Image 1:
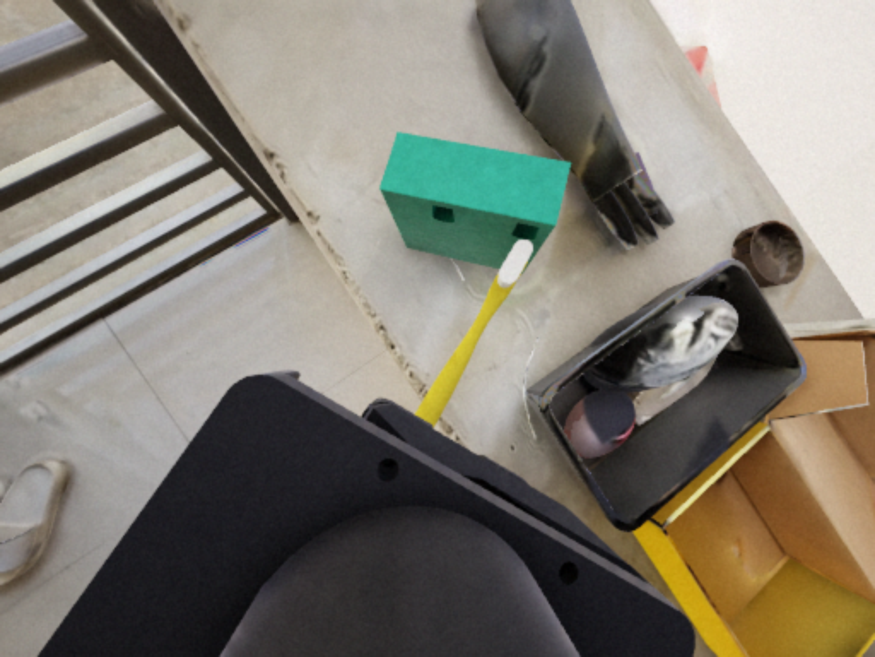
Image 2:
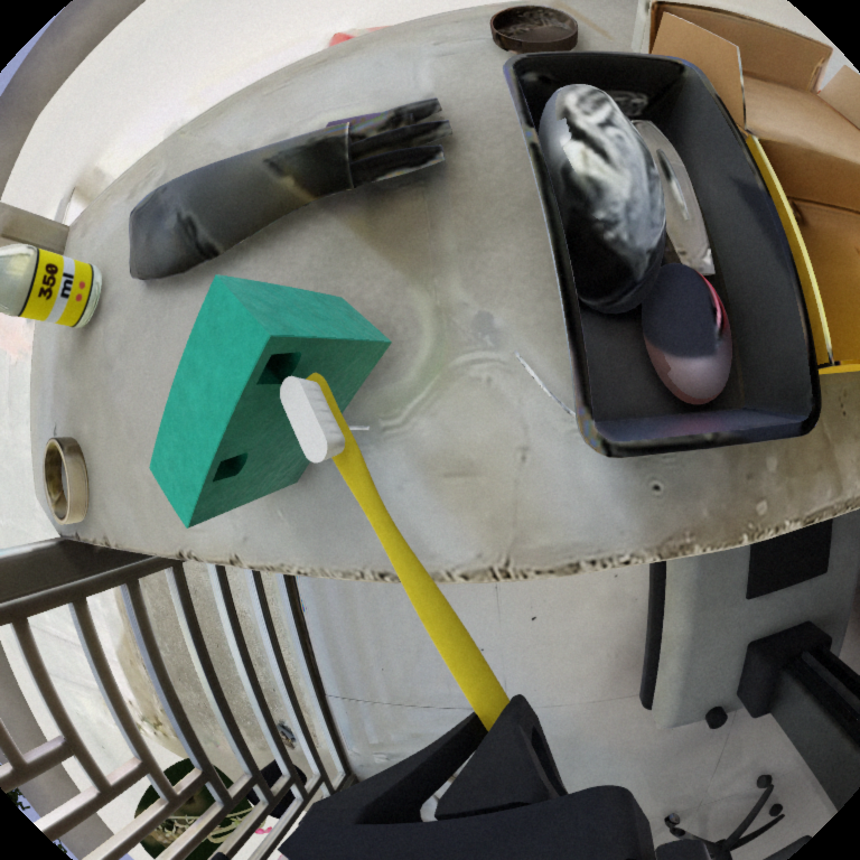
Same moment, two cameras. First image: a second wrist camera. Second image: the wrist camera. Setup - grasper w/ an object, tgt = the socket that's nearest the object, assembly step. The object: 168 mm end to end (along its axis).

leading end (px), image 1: [525, 245]
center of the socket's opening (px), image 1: [525, 232]
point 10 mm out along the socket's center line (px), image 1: [521, 247]
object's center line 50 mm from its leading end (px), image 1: [484, 315]
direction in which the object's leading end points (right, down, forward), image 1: [0.52, -0.84, 0.19]
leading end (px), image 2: [299, 377]
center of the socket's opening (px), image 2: [280, 368]
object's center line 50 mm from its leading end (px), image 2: [365, 514]
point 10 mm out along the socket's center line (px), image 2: [297, 387]
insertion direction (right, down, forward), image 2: [-0.71, -0.68, 0.17]
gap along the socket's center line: 7.6 mm
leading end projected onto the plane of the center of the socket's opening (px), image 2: [286, 363]
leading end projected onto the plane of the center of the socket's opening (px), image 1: [528, 234]
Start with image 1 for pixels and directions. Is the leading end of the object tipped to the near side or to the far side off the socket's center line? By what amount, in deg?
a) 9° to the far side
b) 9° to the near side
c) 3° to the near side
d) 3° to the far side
a
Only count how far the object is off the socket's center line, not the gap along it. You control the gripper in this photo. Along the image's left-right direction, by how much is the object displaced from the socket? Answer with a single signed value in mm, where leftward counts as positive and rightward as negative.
-1.9 mm
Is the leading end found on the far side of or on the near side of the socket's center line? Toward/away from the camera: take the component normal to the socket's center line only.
far side
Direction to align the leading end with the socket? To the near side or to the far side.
near side
